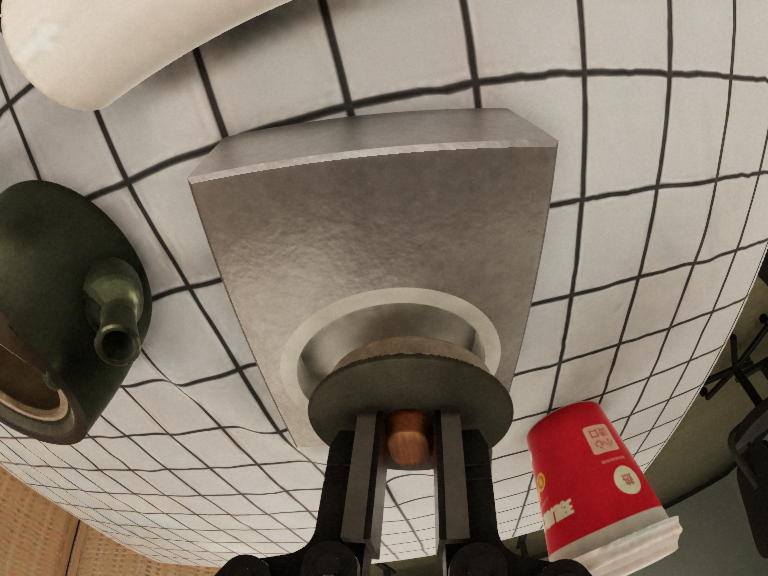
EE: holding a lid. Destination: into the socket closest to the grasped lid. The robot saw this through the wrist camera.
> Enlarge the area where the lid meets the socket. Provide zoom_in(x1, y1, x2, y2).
zoom_in(200, 120, 650, 570)
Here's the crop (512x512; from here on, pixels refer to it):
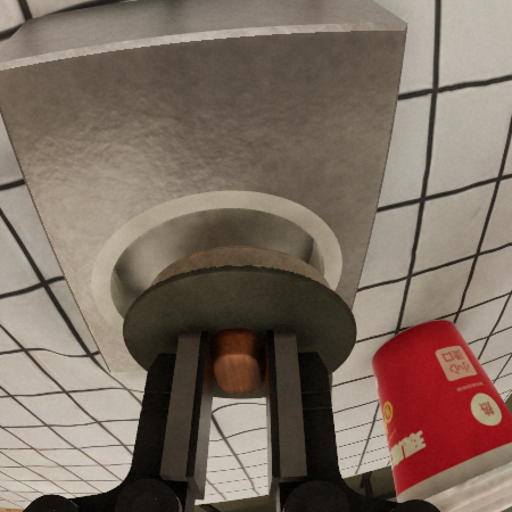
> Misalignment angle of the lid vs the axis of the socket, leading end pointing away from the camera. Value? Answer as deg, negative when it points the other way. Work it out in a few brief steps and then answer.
If it were straight, the lid would be seen about 54° from end-on
It's seen about 53° from end-on
Its tail end leans 54 - 53 = 1° nearer to the camera, so its leading end points further from the camera
Answer: 1
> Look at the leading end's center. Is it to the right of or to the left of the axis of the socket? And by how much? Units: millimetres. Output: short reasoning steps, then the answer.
Leading end at (240,310), socket at (219,290)
Gap along the axis ≈ 7.6 mm
Pushed straight in, it lands at (236,289)
Its miss has a component of 17.3 px to the right
Scale that way ≈ 3.5 px/mm
Offset = 17.3 / 3.5 = 4.9 mm
Answer: right, 4.9 mm
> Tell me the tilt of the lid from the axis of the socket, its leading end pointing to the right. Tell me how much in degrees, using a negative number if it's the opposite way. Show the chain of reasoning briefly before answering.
Leading end at (240,310)
20 mm back along its center line: (238,373)
If it were straight, that would be at (250,373)
The difference has a component of 12.1 px to the left
At about 4.04 px/mm, that's 12.1 / 4.04 = 3.0 mm
Its tail end leans asin(3.0 / 20) = 9° that way, so its leading end points to the right
Answer: 9
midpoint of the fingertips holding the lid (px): (238,373)
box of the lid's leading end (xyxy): [146, 243, 334, 358]
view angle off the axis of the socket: 51°
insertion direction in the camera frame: [-0.09, -0.61, 0.78]
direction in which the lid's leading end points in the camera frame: [0.06, -0.61, 0.79]
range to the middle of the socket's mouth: 12.8 cm
